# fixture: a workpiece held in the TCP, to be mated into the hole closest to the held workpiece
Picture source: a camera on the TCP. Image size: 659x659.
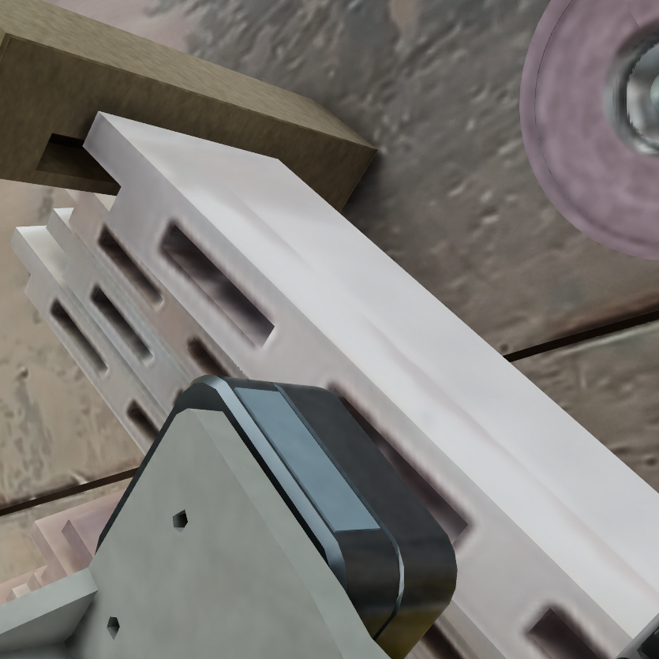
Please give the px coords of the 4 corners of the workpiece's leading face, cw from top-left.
(98, 110), (278, 159), (262, 186), (82, 146)
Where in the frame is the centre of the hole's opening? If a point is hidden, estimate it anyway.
(145, 170)
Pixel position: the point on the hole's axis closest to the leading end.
(161, 186)
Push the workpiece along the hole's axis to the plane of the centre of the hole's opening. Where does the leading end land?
(174, 138)
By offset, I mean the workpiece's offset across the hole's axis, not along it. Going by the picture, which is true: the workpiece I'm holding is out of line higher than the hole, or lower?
higher
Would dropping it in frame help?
Yes
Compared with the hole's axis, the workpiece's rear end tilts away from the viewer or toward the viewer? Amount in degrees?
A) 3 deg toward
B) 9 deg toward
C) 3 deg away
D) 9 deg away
A
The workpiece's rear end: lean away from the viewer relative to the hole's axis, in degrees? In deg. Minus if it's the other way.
-3
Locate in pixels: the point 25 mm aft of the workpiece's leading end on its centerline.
(235, 195)
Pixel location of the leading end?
(190, 153)
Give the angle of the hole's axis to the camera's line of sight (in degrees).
50
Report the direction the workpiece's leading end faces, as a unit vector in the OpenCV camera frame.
[-0.64, -0.63, 0.44]
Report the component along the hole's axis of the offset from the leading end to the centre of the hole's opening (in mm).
9.0
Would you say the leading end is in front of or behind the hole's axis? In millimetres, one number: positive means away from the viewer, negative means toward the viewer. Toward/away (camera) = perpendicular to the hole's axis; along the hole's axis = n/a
0.1
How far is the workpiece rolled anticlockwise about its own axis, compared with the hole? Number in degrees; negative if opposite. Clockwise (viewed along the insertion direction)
1
